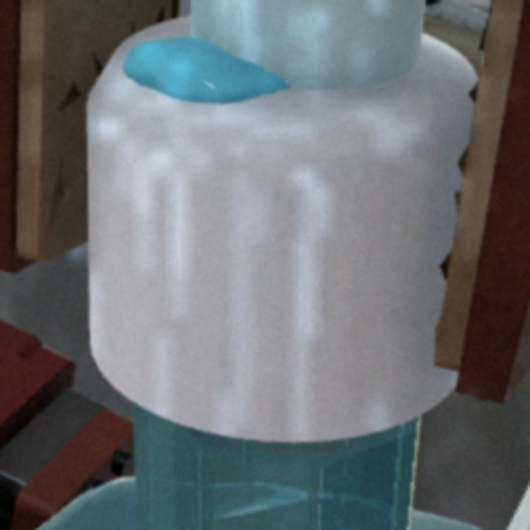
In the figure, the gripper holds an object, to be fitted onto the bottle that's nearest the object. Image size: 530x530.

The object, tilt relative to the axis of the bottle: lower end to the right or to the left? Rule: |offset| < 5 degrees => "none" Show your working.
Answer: Lower end at [278, 338]
20 mm back along its center line: [291, 105]
If it were straight, that would be at [285, 104]
The difference has a component of 6.1 px to the right
At about 13.32 px/mm, that's 6.1 / 13.32 = 0.5 mm
Its tail end leans asin(0.5 / 20) = 1° that way, so its lower end points to the left
=> none

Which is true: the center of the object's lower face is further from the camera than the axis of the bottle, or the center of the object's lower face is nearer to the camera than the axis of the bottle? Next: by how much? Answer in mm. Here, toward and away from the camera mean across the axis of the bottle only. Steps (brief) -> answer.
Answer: Lower end at [278, 338], bottle at [281, 386]
Gap along the axis ≈ 5.4 mm
Pushed straight on, it lands at [276, 395]
Its miss has a component of 9.2 px nearer to the camera
Scale that way ≈ 6.03 px/mm
Offset = 9.2 / 6.03 = 1.5 mm
=> 1.5 mm nearer

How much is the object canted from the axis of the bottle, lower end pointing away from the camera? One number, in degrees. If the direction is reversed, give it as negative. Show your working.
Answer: If it were straight, the object would be seen about 61° from end-on
It's seen about 60° from end-on
Its tail end leans 61 - 60 = 1° nearer to the camera, so its lower end points further from the camera
=> 1

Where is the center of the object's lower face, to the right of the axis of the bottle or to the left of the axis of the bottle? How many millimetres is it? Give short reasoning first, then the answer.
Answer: Lower end at [278, 338], bottle at [281, 386]
Gap along the axis ≈ 5.4 mm
Pushed straight on, it lands at [276, 395]
Its miss has a component of 5.3 px to the left
Scale that way ≈ 11.74 px/mm
Offset = 5.3 / 11.74 = 0.5 mm
=> 0.5 mm left
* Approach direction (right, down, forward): [-0.01, 0.82, 0.57]
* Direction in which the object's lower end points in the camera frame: [-0.04, 0.81, 0.58]
